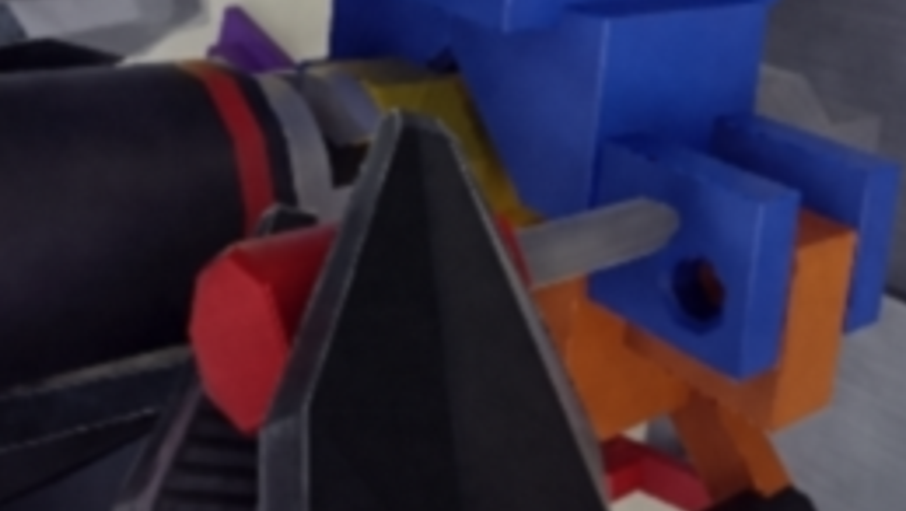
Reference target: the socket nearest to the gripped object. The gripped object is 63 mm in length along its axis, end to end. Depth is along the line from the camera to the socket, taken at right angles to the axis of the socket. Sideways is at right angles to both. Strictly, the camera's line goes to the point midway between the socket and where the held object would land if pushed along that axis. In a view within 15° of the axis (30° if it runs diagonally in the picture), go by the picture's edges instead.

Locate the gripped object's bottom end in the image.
(671, 218)

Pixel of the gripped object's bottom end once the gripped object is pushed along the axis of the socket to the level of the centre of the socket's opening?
(677, 216)

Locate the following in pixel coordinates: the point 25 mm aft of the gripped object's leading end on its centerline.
(532, 257)

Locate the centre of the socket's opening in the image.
(691, 291)

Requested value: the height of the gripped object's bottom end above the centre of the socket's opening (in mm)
1

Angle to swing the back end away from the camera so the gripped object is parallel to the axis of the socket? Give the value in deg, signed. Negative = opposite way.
3.1

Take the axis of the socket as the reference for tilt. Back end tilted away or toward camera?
toward

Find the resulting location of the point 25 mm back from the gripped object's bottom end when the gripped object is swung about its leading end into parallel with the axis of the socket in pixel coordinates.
(523, 258)

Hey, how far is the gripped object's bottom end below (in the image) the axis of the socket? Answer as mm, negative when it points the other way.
-9

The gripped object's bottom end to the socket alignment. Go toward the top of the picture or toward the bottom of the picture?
Down
